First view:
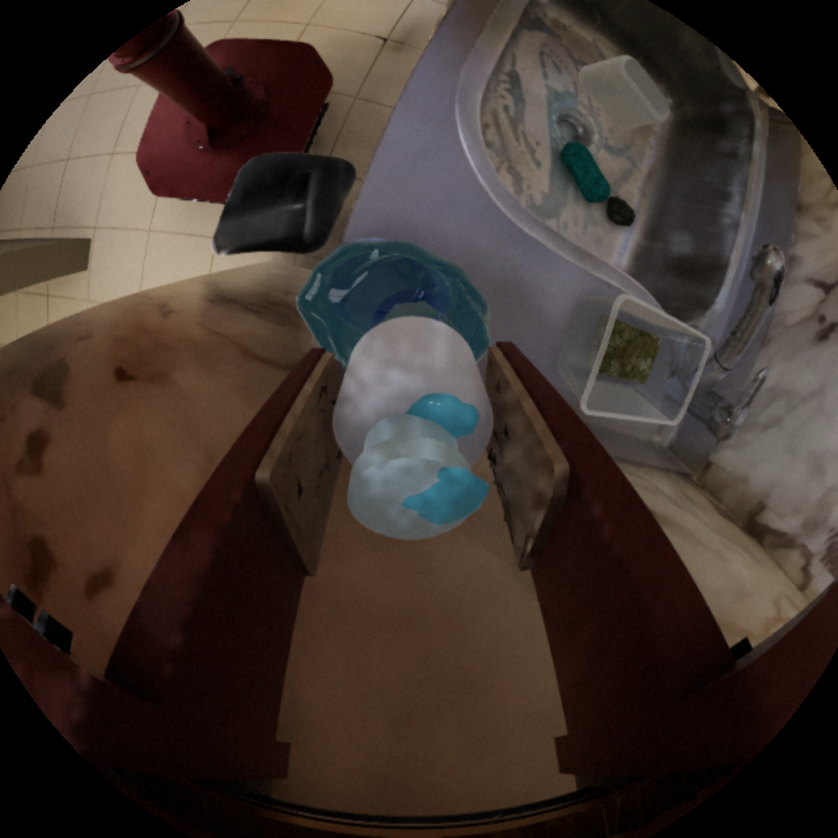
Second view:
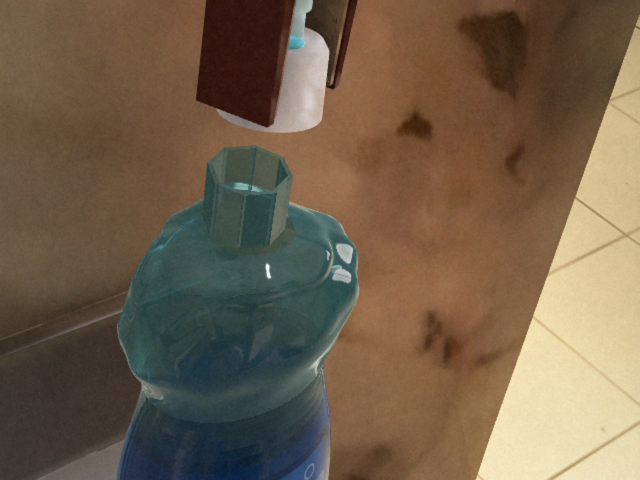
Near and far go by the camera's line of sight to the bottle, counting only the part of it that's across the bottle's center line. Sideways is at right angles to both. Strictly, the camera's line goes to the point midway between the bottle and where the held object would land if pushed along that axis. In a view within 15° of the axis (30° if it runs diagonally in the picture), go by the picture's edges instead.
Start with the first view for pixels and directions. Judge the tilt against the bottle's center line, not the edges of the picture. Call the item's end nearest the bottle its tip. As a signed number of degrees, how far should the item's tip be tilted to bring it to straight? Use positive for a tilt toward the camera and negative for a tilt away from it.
-2°
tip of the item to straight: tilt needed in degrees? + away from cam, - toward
+2°
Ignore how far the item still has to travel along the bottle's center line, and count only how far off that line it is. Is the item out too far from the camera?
No
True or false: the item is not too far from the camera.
True
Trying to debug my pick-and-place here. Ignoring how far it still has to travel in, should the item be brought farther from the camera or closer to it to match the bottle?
Farther
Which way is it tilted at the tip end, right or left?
right
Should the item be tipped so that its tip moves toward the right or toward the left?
Its tip should move toward the left.
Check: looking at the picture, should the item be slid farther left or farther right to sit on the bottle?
Farther right
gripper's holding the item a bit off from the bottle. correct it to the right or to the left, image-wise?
to the right
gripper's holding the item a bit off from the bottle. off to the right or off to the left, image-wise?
to the left
